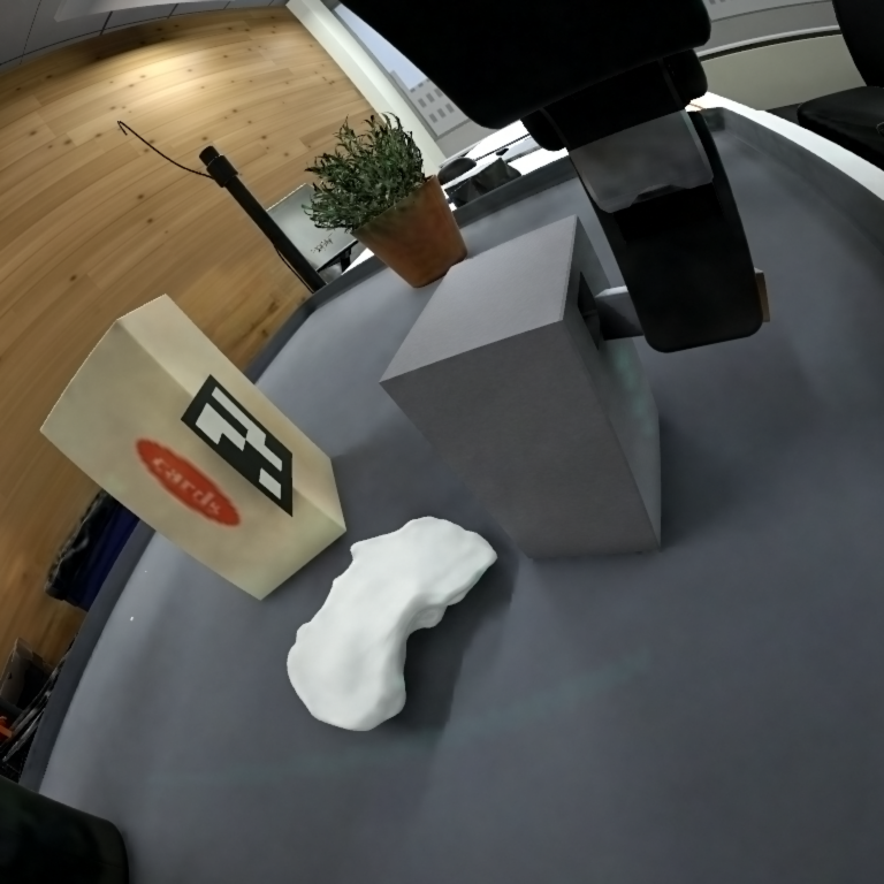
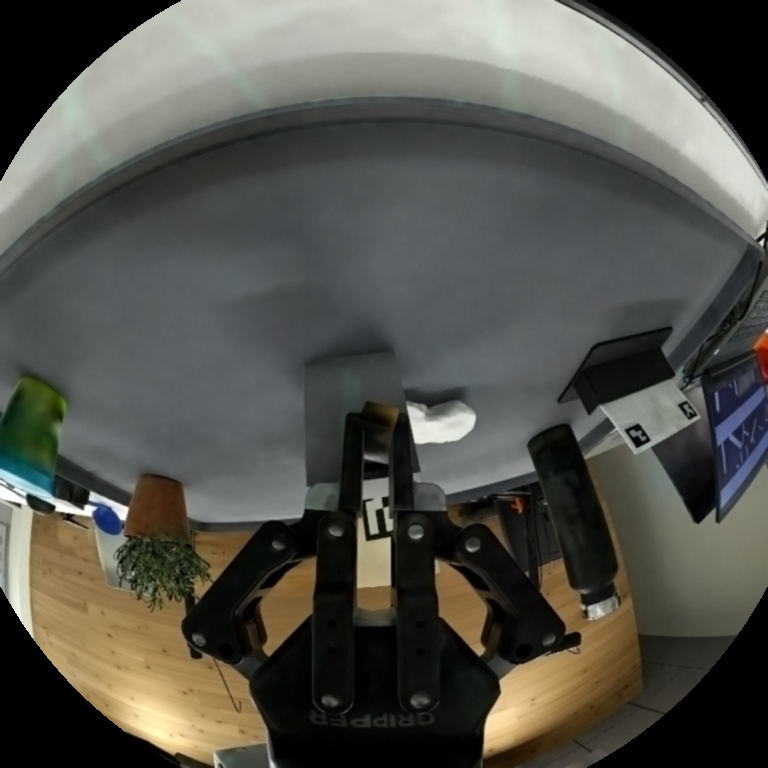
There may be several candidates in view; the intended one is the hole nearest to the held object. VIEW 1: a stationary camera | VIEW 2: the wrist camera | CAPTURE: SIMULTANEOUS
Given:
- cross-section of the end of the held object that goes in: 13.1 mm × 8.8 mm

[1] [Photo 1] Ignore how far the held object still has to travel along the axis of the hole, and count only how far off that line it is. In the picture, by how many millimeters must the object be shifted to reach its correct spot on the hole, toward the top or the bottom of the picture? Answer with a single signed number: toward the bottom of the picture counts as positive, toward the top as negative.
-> -2 mm
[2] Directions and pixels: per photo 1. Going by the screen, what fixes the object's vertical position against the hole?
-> Bring it higher
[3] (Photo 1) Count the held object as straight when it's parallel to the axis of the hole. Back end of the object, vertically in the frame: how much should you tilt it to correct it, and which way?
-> 7°, up
